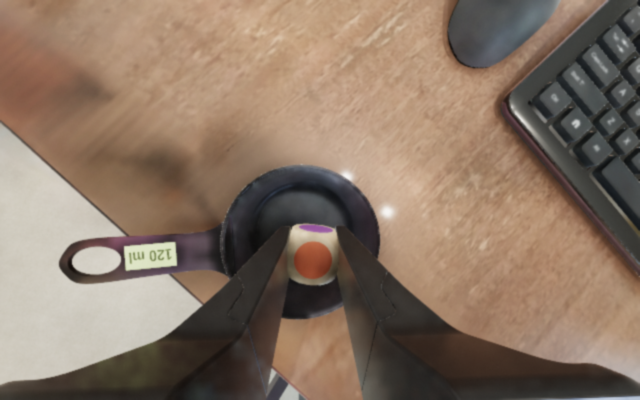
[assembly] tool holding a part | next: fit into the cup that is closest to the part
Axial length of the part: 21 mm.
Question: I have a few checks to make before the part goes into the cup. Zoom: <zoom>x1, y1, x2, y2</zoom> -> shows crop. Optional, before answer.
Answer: <zoom>180, 70, 510, 400</zoom>
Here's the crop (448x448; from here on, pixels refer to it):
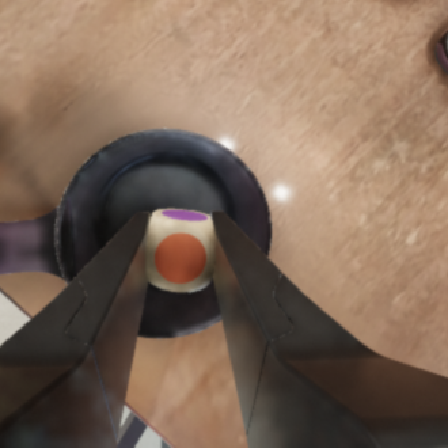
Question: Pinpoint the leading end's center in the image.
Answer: (180, 237)
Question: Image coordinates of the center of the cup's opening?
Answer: (166, 233)
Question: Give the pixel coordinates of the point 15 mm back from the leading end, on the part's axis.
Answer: (180, 251)
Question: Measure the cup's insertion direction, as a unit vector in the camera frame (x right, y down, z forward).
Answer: [-0.09, 0.00, 1.00]
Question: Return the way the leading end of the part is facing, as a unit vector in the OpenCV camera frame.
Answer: [-0.03, -0.07, 1.00]
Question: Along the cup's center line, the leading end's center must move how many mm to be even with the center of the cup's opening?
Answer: Hard to tell when looking along the axis: about 4 to 17 mm. A side view would help.
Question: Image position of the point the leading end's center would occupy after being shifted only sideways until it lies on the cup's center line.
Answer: (167, 238)
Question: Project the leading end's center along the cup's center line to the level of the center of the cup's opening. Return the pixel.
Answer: (179, 233)
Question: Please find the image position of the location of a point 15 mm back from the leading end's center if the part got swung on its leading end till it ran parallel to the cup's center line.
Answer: (183, 247)
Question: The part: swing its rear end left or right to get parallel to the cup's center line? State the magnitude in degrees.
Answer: Right, 3 deg
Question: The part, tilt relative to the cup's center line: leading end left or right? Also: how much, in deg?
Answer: Right, 3 deg
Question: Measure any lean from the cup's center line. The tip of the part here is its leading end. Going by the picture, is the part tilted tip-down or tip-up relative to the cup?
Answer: tip-up
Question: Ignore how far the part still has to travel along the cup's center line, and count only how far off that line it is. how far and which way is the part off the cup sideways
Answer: 4.9 mm right
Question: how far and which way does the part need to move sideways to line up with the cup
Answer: 4.9 mm left
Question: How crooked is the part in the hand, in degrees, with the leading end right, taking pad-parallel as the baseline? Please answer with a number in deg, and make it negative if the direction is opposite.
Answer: 0
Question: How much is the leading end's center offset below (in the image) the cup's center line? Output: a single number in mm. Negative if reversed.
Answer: 0.0
